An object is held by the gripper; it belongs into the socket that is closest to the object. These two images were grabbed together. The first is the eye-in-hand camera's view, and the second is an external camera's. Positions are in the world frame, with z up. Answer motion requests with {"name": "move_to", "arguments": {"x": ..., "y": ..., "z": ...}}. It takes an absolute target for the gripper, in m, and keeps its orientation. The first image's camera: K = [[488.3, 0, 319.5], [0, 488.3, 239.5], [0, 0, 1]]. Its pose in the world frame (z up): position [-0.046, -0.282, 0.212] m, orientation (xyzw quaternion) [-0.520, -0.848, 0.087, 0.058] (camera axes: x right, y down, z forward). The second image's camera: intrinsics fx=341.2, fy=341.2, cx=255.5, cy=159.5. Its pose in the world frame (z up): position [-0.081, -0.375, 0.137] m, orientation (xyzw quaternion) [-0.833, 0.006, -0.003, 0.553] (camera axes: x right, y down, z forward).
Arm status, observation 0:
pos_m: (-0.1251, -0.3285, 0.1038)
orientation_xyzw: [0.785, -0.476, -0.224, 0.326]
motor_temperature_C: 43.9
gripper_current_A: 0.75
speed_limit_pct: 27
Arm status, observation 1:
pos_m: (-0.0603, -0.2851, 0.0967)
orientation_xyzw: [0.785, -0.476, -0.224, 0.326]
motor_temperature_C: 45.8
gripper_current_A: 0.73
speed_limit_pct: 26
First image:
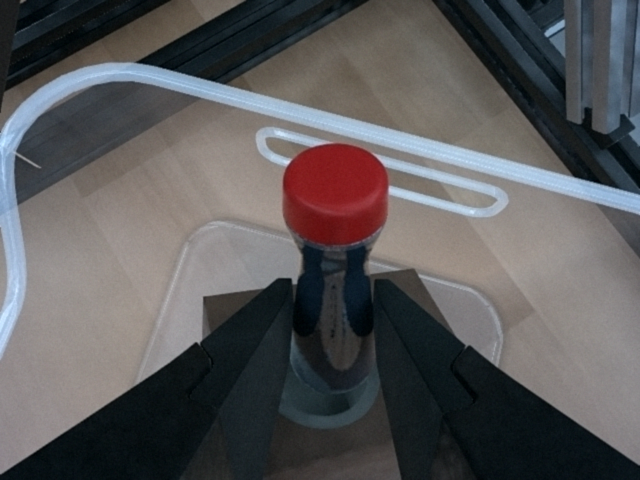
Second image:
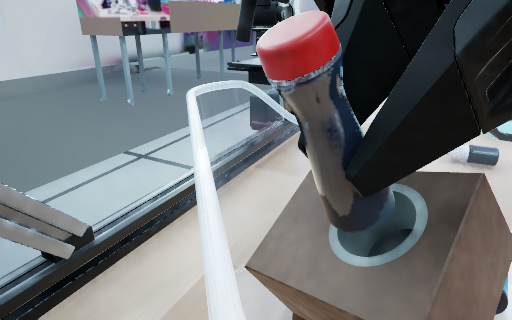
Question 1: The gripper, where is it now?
(-0.0603, -0.2851, 0.0967)
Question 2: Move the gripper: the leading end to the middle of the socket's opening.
{"name": "move_to", "arguments": {"x": -0.0552, "y": -0.2864, "z": 0.0915}}
